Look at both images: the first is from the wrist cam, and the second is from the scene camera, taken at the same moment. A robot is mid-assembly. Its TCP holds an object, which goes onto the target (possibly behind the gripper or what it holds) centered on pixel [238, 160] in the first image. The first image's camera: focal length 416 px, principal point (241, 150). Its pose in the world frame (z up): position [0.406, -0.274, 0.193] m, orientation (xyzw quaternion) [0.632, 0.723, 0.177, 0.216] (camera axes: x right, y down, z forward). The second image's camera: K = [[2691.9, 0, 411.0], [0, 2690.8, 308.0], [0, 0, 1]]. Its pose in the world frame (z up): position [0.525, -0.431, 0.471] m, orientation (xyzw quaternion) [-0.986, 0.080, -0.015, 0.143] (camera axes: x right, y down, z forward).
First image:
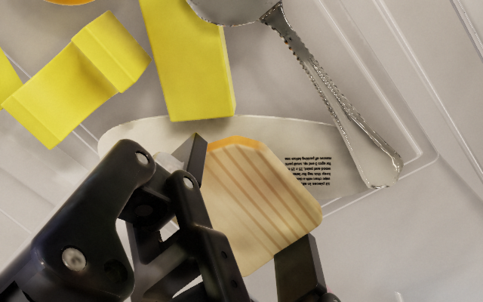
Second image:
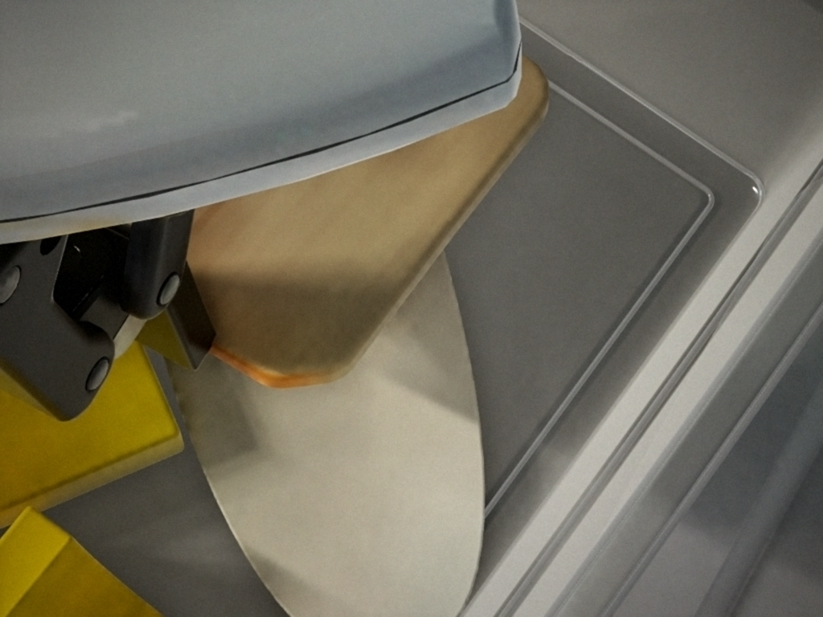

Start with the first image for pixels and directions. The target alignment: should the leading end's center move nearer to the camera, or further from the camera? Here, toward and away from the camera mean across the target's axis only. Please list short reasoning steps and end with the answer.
The first image: leading end at (239, 201), target at (238, 160)
The second image: leading end at (297, 165), target at (287, 243)
Let g be the gap along the axis, d the offset away from the first image's camera, and s the offset to the right in the first image
s ≈ 3.8 mm
In the first image it looks 19.5 mm out along the axis: 0.56 g + 0.83 d - 0.01 s = 19.5
In the second image it looks 3.2 mm across the axis (right is positive): 1.0 d - 0.01 s = 3.2
Solving: g = 30.1 mm, d = 3.2 mm
Final answer: nearer

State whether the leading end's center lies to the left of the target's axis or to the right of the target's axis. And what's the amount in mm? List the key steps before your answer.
Leading end at (239, 201), target at (238, 160)
Gap along the axis ≈ 30.2 mm
Pushed straight on, it lands at (244, 166)
Its miss has a component of 7.1 px to the right
Scale that way ≈ 1.85 px/mm
Offset = 7.1 / 1.85 = 3.8 mm
Final answer: 3.8 mm right

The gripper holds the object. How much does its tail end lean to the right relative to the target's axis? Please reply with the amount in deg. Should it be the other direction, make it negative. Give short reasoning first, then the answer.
Leading end at (239, 201)
10 mm back along its center line: (237, 215)
If it were straight, that would be at (237, 215)
The difference has a component of 0.5 px to the right
At about 2.17 px/mm, that's 0.5 / 2.17 = 0.2 mm
Its tail end leans asin(0.2 / 10) = 1° that way, so its leading end points to the left
Final answer: 1
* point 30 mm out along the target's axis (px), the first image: (232, 195)
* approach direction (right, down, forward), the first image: [0.09, -0.53, 0.84]
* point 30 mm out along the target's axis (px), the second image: (281, 188)
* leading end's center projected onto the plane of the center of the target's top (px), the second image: (302, 220)

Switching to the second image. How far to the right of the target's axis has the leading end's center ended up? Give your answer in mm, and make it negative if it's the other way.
3.2

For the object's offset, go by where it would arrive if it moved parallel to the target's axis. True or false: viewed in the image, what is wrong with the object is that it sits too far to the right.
True
